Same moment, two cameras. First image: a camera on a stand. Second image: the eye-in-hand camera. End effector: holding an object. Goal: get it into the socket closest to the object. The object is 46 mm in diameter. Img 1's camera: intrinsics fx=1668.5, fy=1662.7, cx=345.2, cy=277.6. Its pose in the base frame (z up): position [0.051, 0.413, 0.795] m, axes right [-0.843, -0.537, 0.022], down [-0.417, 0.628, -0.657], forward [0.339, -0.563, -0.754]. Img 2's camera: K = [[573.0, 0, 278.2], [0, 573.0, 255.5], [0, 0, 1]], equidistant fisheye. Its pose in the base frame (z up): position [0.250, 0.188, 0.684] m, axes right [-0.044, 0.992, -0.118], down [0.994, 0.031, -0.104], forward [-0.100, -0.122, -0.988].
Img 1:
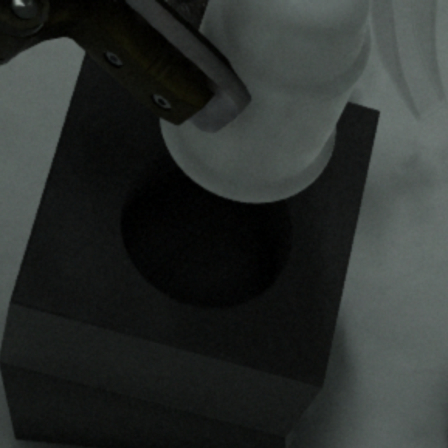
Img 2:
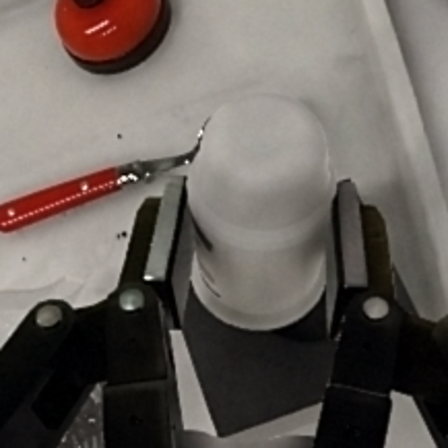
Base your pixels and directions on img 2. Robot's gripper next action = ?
Shift the object 17.7 mm right and 7.1 mm away from the camera. Then guide it straight in.

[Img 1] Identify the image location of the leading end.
(248, 121)

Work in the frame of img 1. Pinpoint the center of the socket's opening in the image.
(207, 226)

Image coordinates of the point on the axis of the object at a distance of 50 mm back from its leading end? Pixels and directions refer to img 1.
(291, 25)

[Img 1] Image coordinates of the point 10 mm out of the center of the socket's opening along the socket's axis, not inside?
(214, 211)

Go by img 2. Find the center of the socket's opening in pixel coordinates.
(306, 284)

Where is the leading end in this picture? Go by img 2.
(259, 264)

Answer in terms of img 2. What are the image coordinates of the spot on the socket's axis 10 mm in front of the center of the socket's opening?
(309, 273)

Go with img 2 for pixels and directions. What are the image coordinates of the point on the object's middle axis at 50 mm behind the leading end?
(262, 178)

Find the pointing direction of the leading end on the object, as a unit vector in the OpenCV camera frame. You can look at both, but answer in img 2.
[-0.05, 0.45, 0.89]

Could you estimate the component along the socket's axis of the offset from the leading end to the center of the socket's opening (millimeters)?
27.3 mm

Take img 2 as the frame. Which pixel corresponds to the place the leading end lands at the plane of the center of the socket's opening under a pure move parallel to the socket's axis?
(258, 296)

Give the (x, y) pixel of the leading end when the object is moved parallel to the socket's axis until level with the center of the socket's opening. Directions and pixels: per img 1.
(228, 167)

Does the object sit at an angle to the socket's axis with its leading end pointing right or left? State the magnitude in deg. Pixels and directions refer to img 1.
0 degrees

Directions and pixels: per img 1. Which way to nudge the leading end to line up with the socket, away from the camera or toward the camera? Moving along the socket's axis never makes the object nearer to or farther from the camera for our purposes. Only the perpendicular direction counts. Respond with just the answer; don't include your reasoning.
Toward
